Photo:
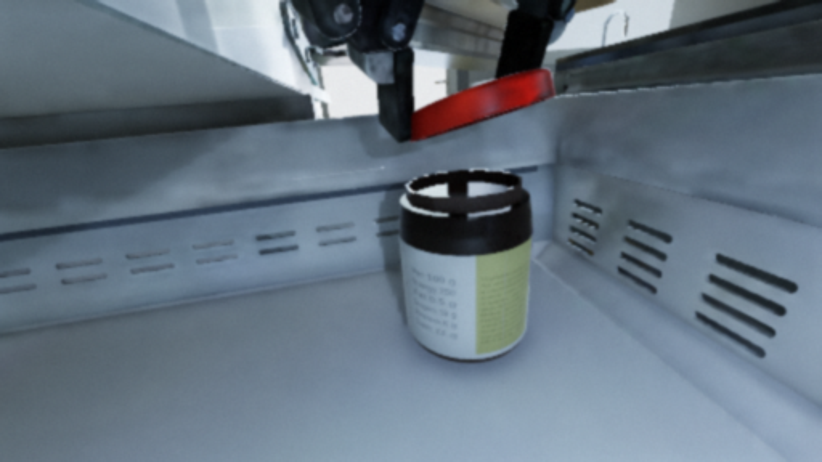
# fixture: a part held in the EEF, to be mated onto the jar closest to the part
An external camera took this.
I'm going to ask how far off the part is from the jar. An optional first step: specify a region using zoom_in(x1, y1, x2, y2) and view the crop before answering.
zoom_in(290, 0, 600, 310)
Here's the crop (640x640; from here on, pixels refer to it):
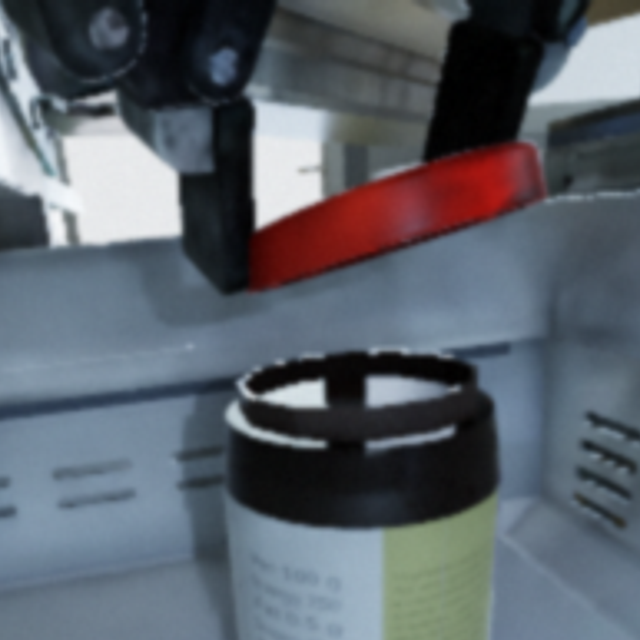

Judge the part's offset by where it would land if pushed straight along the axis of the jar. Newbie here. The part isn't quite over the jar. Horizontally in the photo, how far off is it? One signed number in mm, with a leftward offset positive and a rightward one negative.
-7.5 mm

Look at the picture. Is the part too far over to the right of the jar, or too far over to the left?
right

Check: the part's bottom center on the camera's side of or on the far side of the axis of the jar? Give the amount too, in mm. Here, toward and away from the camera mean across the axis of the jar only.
Hard to tell from this view: probably between 11.0 mm to the camera's side and 4.0 mm to the far side. A closer look or another angle would help.

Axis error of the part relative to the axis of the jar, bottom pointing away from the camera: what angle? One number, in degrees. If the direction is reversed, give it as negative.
-5

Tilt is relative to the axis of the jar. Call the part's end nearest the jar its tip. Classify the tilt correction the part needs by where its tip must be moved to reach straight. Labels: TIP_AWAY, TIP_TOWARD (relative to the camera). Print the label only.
TIP_AWAY

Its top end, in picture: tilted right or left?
left
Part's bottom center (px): [388, 250]
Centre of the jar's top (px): [355, 373]
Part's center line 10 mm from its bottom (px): [376, 203]
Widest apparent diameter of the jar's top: 242 px
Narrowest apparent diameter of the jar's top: 55 px
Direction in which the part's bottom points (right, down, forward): [0.29, 0.93, 0.24]
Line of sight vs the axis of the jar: 77°

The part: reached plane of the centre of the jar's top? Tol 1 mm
No
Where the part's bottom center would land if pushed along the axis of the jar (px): [387, 376]
